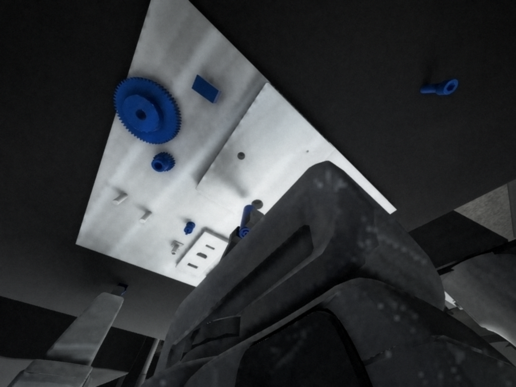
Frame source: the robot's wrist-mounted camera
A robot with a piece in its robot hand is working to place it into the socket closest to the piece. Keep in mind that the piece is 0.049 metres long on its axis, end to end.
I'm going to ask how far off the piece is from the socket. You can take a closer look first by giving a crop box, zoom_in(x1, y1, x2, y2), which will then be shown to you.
zoom_in(190, 160, 290, 260)
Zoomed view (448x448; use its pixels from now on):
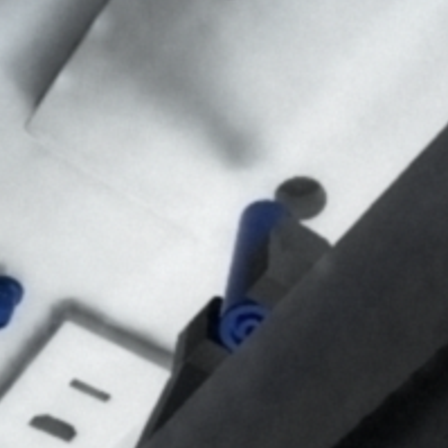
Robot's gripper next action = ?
Tilt the piece's rear end 3° to the right and 6° away from the viewer, pivoting on its leading end. Move the piece 1.04 cm to the right and 0.21 cm away from the viewer. Then push it straight in.
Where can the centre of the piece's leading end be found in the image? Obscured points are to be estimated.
[266, 222]
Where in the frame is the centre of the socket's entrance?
[300, 199]
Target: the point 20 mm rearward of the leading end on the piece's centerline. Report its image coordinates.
[261, 260]
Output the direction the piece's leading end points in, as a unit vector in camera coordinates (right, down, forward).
[0.02, -0.42, 0.91]
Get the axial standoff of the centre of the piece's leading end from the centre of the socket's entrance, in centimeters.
1.52
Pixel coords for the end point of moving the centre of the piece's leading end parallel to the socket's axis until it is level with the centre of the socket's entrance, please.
[267, 193]
